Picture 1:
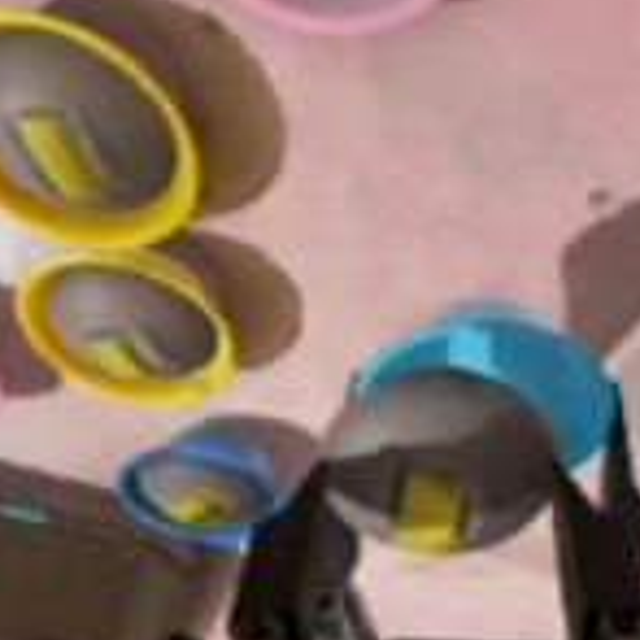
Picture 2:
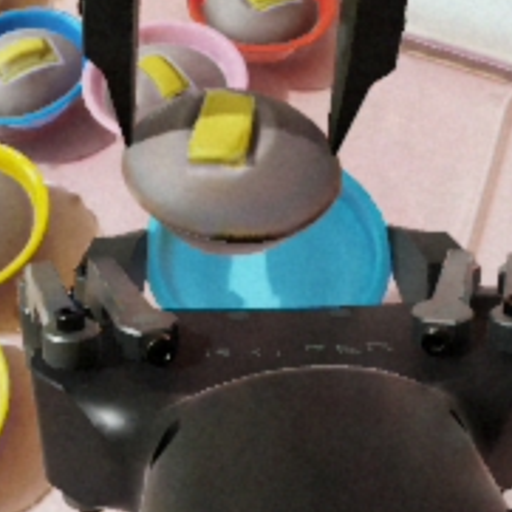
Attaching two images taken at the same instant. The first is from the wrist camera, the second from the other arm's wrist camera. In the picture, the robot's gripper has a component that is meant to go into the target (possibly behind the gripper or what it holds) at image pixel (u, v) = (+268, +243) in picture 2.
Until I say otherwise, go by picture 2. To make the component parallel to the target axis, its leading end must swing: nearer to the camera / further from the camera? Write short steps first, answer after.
If it were straight, the component would be seen about 33° from end-on
It's seen about 46° from end-on
Its rear end leans 46 - 33 = 13° further from the camera, so its leading end points nearer to the camera
So: Further
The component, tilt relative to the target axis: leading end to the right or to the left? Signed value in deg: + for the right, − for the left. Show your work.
Leading end at (229, 206)
30 mm back along its center line: (235, 127)
If it were straight, that would be at (229, 145)
The difference has a component of 5.4 px to the right
At about 3.71 px/mm, that's 5.4 / 3.71 = 1.5 mm
Its rear end leans asin(1.5 / 30) = 3° that way, so its leading end points to the left
So: -3
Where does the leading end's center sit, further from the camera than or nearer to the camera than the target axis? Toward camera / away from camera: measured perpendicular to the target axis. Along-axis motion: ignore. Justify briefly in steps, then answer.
Picture 2: leading end at (229, 206), target at (268, 243)
Picture 1: leading end at (441, 424), target at (484, 417)
Let g be the gap along the axis, d the offset away from picture 2's camera, and s the offset to the right in picture 2
s ≈ -12.2 mm
In picture 2 it looks 10.2 mm out along the axis: 0.5 g + 0.86 d + 0.05 s = 10.2
In picture 1 it looks 2.5 mm out along the axis: 0.78 g - 0.62 d + 0.04 s = 2.5
Solving: g = 9.5 mm, d = 7.1 mm
So: Further
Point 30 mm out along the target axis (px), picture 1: (481, 505)
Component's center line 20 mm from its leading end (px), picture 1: (441, 474)
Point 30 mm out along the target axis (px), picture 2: (273, 188)
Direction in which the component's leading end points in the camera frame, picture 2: [-0.09, 0.83, 0.55]
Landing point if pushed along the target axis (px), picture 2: (229, 222)
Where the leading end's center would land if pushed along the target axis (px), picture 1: (443, 398)
